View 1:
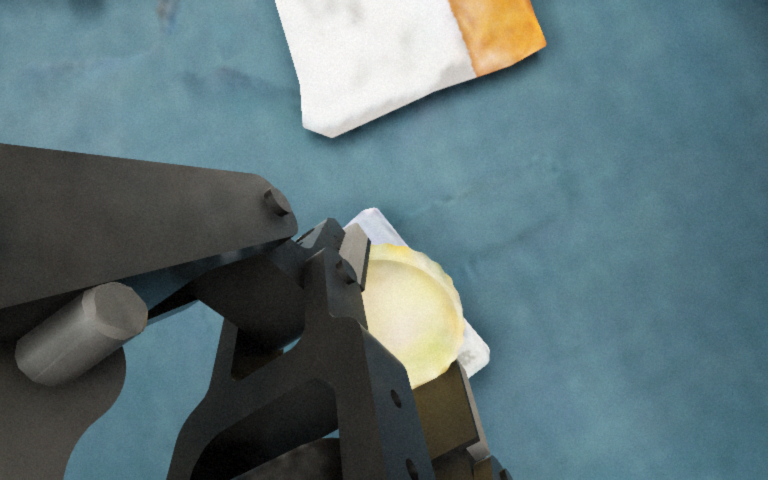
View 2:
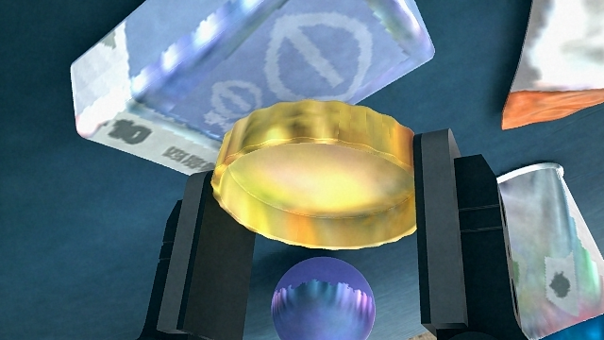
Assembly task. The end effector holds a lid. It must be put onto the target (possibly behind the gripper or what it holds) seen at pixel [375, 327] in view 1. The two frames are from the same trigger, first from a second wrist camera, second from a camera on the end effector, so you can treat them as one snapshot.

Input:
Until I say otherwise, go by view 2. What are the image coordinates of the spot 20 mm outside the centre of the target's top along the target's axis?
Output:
(296, 166)
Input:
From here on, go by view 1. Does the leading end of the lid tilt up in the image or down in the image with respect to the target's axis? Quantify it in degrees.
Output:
up, 24°
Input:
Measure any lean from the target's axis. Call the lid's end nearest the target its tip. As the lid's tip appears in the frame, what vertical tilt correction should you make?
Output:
Tip tilted down
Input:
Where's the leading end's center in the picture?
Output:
(385, 311)
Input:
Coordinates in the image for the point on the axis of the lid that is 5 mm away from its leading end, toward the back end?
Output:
(384, 320)
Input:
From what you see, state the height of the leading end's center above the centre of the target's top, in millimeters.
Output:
18 mm
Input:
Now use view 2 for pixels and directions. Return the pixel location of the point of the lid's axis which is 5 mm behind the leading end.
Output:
(322, 184)
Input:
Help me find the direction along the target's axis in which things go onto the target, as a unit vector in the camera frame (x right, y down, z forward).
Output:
[-0.31, -0.83, 0.47]
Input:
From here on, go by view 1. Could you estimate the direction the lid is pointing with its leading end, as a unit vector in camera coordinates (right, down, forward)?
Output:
[0.08, -0.36, 0.93]
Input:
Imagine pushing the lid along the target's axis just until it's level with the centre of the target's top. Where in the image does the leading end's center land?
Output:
(389, 305)
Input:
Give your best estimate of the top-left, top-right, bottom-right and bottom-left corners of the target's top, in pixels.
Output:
(264, 291), (365, 208), (492, 364), (385, 449)
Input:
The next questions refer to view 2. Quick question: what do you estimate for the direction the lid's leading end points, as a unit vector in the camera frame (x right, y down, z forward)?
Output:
[0.11, -0.84, 0.54]
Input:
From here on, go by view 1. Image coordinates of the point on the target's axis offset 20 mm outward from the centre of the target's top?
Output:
(368, 337)
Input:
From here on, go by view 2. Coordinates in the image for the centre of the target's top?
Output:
(270, 95)
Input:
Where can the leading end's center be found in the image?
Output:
(324, 166)
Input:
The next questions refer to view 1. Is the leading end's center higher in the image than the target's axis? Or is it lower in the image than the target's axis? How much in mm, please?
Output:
higher, 8 mm
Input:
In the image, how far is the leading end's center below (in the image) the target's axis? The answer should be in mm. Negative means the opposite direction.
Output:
-8
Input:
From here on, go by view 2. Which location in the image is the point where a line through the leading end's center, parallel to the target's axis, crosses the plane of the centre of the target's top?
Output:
(299, 104)
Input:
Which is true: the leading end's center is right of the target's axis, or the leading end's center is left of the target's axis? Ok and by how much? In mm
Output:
right, 6 mm
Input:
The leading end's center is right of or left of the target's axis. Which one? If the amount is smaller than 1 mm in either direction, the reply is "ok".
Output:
right
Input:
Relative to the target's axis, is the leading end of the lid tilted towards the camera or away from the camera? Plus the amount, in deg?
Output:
away, 8°
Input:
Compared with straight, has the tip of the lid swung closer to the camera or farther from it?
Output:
farther
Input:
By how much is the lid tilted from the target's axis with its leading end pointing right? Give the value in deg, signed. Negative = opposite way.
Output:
+23
